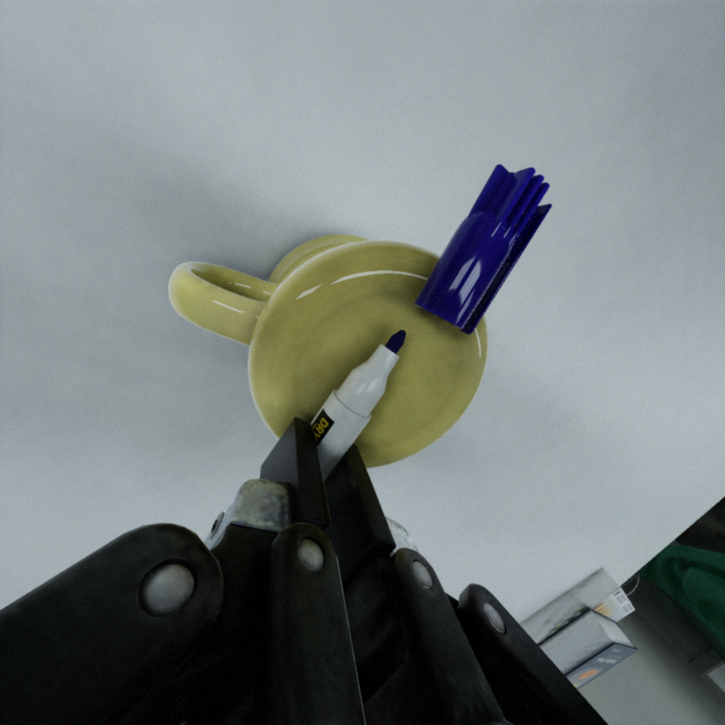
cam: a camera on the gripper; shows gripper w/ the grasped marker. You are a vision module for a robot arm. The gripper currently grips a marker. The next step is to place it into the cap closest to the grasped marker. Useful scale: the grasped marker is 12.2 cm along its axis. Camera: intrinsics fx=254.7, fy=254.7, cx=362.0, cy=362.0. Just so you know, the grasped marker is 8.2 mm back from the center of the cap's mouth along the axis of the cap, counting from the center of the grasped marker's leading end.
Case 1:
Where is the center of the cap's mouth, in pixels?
(437, 316)
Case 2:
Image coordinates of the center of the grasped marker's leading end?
(404, 330)
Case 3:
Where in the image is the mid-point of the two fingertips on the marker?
(311, 453)
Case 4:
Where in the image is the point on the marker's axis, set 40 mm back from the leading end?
(332, 431)
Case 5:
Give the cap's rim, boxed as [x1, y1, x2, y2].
[417, 305, 458, 327]
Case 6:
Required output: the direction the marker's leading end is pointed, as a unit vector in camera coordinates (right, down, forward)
[0.57, -0.81, -0.12]
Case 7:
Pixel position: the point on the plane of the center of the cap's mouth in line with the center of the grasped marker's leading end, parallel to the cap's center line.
(418, 306)
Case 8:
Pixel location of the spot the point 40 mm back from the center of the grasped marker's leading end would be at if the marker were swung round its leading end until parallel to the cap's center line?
(347, 430)
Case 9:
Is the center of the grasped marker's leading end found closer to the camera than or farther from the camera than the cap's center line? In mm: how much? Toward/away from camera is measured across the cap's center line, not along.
Unclear from this view: probably between 5.0 mm closer and 22.0 mm farther. A closer look or another angle would help.
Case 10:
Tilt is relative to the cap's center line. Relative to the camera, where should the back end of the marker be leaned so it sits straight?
Away from the camera
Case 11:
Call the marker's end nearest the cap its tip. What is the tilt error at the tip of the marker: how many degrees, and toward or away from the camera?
10° away from the camera
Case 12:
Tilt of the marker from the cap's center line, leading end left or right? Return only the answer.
right
